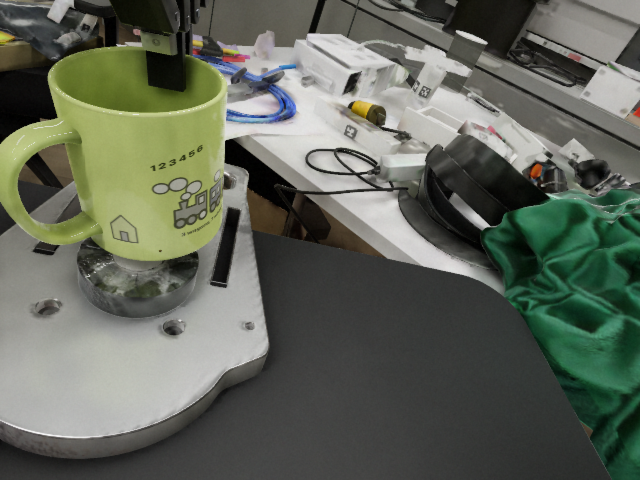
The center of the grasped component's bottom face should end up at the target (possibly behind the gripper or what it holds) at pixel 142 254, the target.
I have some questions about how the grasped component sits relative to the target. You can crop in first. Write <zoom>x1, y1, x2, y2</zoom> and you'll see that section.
<zoom>0, 50, 320, 370</zoom>
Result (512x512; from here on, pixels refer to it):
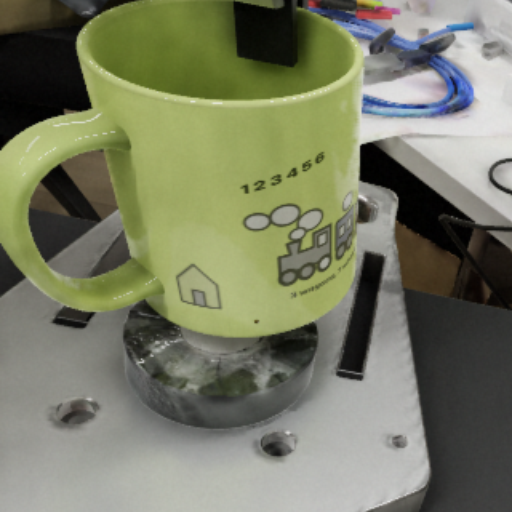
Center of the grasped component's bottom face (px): (251, 268)
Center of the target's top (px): (227, 327)
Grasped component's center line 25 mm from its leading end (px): (247, 219)
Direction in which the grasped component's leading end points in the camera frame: [-0.17, 0.74, 0.65]
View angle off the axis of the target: 47°
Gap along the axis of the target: 10.5 mm
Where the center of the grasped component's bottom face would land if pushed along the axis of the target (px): (250, 287)
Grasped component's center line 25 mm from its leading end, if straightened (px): (256, 218)
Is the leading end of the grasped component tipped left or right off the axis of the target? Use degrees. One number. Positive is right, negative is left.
8
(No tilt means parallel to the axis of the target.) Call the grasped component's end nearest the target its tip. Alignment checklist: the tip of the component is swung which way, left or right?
right
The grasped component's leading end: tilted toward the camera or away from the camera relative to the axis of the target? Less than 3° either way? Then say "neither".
neither
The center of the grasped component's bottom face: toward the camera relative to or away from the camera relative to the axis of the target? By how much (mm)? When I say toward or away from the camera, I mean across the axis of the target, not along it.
Away, 25.8 mm
